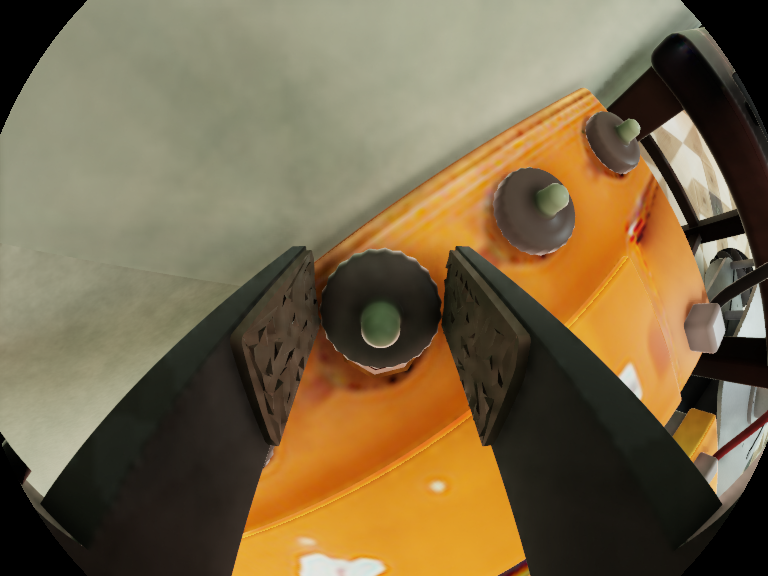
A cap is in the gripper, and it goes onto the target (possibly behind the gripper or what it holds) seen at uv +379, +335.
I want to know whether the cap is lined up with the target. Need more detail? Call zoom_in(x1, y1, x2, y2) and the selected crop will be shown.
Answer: zoom_in(250, 140, 530, 420)
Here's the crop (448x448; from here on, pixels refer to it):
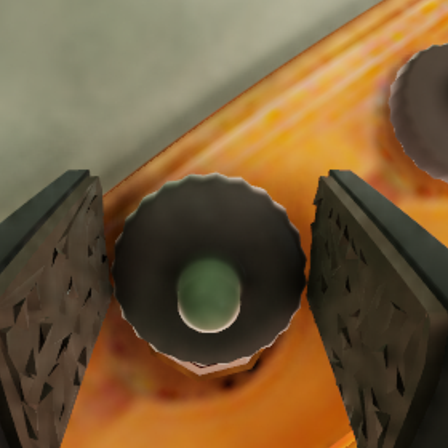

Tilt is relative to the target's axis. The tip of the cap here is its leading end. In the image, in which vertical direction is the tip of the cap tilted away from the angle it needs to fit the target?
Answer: Up

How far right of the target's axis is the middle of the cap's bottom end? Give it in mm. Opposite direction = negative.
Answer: 0

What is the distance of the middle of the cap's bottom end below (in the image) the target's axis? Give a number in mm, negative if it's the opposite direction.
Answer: -10

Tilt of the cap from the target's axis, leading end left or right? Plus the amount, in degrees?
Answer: Left, 1°
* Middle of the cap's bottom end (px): (209, 264)
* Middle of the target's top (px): (207, 312)
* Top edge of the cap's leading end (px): (209, 171)
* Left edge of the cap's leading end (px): (117, 264)
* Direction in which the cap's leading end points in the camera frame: [-0.01, -0.20, 0.98]

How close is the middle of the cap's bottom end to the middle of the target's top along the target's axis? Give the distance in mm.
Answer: Unclear when looking along the axis: probably 0 to 11 mm. A look from the side would help.
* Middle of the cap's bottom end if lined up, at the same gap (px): (206, 315)
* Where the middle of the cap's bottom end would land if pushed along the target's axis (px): (209, 265)
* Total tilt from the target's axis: 16°
